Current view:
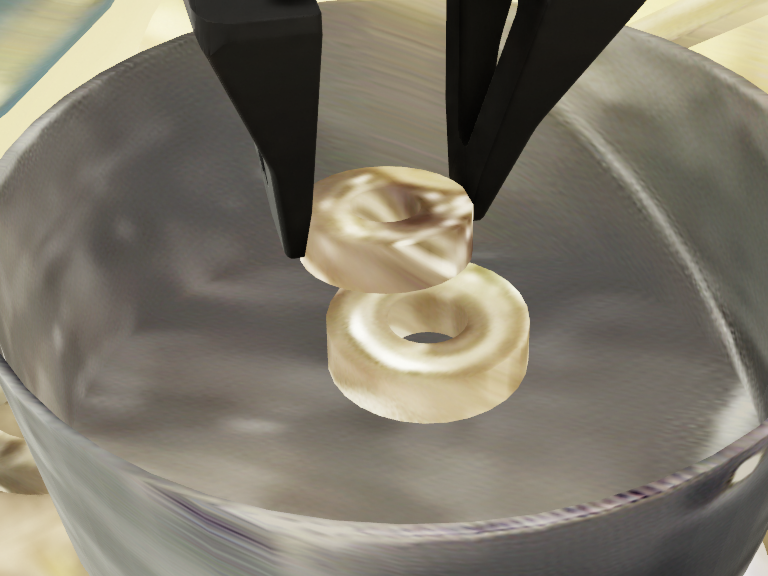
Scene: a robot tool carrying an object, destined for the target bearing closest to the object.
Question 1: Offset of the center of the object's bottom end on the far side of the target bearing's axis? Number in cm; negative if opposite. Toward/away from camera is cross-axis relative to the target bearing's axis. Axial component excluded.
0.61
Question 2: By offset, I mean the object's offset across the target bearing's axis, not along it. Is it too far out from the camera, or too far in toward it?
Too far out from the camera, 6.1 mm.
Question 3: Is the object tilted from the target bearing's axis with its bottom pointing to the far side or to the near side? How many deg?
near side, 8°
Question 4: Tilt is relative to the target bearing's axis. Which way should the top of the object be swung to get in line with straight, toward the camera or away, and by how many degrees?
Toward the camera, 8°
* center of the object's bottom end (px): x=385, y=250
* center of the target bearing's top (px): x=427, y=317
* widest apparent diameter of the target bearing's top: 203 px
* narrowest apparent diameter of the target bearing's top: 126 px
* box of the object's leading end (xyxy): [299, 210, 472, 293]
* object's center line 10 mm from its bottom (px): x=385, y=205
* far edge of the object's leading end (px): x=386, y=210
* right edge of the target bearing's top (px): x=530, y=317
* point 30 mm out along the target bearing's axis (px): x=427, y=192
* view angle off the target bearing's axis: 52°
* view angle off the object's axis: 61°
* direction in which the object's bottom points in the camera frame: [0.01, 0.87, 0.50]
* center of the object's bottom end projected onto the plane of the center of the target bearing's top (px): x=386, y=299
